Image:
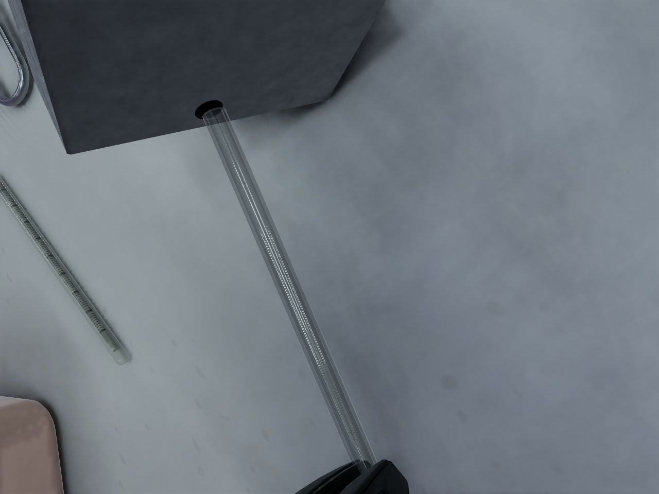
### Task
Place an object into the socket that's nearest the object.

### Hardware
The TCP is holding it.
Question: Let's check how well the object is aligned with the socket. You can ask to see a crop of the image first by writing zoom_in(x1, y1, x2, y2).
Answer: zoom_in(160, 50, 320, 210)
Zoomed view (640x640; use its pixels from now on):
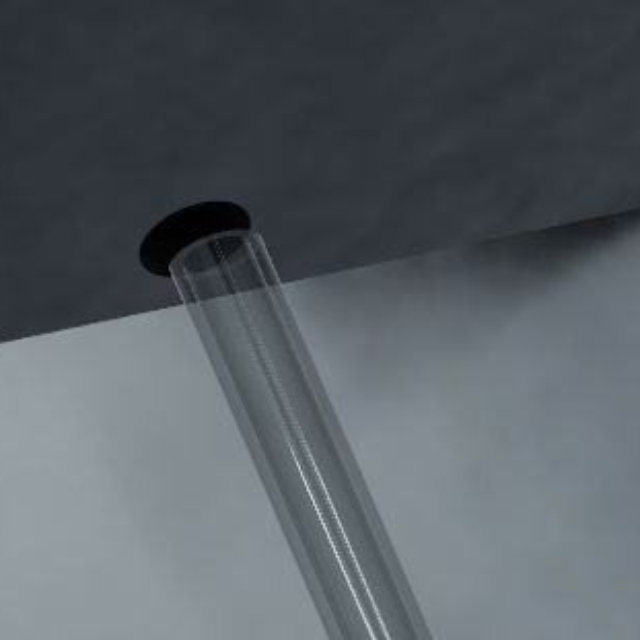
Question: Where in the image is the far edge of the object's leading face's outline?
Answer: (225, 272)
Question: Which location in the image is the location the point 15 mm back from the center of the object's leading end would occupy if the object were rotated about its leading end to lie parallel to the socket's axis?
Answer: (310, 439)
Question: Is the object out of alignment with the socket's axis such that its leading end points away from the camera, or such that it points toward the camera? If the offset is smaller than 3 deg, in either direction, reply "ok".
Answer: Toward
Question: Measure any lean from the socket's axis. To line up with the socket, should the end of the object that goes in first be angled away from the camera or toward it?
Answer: away
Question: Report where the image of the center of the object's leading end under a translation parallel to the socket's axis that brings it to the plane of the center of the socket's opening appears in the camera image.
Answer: (199, 221)
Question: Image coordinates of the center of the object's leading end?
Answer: (215, 254)
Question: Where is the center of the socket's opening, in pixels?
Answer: (195, 240)
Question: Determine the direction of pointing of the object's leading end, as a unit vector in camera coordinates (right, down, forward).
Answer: [-0.40, -0.92, 0.02]
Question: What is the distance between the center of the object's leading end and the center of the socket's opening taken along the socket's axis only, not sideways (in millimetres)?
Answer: 2.7
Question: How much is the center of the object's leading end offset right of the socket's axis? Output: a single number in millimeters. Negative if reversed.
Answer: +0.8
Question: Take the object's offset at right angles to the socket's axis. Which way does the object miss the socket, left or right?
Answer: right
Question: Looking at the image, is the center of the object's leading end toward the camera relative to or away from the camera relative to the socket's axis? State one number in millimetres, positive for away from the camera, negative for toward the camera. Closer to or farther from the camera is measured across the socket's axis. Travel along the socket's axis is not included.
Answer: -1.8
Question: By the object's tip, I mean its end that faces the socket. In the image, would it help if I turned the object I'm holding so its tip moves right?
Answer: No
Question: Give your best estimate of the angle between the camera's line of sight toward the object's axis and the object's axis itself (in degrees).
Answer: 67
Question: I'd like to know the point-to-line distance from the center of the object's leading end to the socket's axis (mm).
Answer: 2.0
